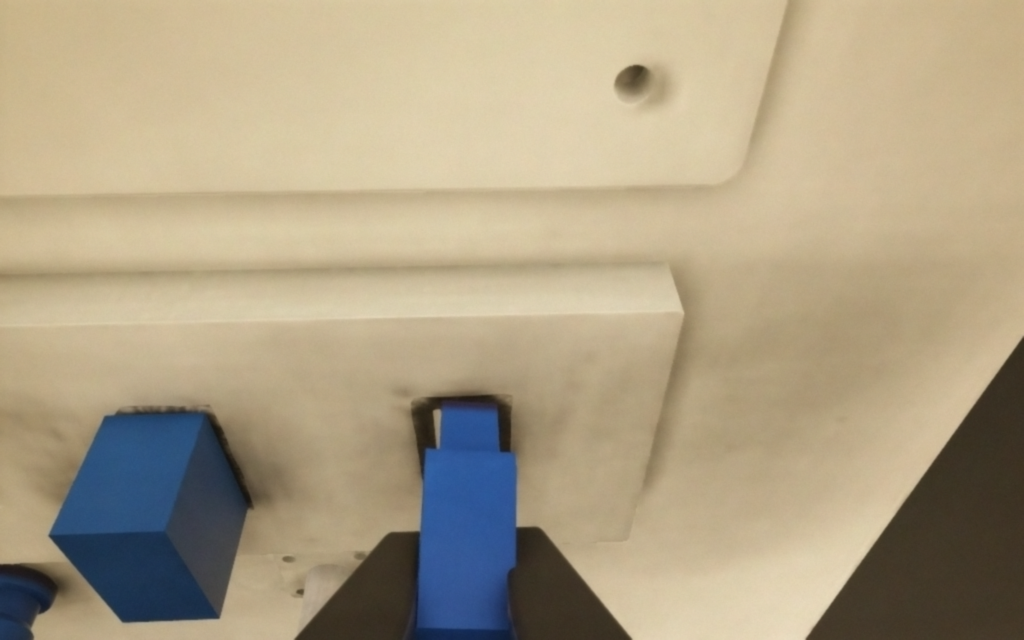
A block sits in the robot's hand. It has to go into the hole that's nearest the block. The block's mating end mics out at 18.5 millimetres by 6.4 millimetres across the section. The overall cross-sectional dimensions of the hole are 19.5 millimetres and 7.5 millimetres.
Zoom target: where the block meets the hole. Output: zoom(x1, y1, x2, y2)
zoom(240, 220, 660, 640)
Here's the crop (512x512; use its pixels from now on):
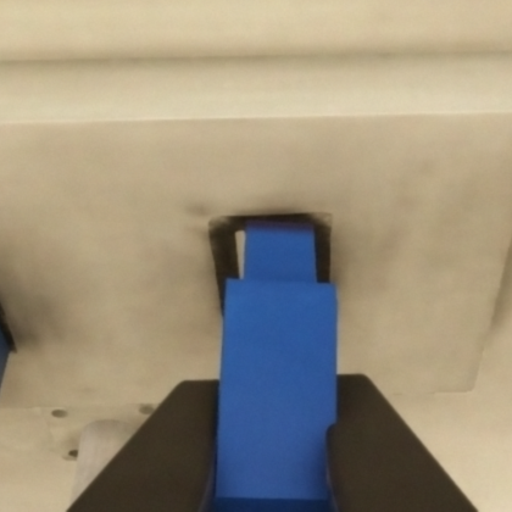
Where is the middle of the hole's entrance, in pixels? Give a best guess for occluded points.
(274, 287)
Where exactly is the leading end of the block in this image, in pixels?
(272, 293)
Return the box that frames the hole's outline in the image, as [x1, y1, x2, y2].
[233, 228, 309, 337]
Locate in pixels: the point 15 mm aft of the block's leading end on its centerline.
(271, 414)
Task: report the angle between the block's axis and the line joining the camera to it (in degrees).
43
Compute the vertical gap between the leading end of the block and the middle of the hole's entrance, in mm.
4.2
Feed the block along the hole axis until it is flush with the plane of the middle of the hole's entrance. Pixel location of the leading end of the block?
(272, 260)
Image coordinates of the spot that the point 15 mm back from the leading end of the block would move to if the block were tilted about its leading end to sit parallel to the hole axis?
(272, 435)
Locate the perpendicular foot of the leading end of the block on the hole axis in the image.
(273, 320)
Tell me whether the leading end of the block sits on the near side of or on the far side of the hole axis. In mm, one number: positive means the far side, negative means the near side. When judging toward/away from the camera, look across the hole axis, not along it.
-4.7
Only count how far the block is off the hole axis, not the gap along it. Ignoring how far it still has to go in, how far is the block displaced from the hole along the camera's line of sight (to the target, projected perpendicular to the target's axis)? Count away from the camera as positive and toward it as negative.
-4.7 mm
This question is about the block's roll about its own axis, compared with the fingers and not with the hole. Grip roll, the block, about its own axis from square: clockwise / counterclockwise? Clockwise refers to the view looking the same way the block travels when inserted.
Clockwise
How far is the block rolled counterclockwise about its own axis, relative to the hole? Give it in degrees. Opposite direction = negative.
-6
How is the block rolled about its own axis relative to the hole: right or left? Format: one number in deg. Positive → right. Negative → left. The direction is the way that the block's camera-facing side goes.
6
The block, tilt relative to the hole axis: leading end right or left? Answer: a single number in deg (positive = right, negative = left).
0
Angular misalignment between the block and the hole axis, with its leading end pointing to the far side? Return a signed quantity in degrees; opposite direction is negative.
12
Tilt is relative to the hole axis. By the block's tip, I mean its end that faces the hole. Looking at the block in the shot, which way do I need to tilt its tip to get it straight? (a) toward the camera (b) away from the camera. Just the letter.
a
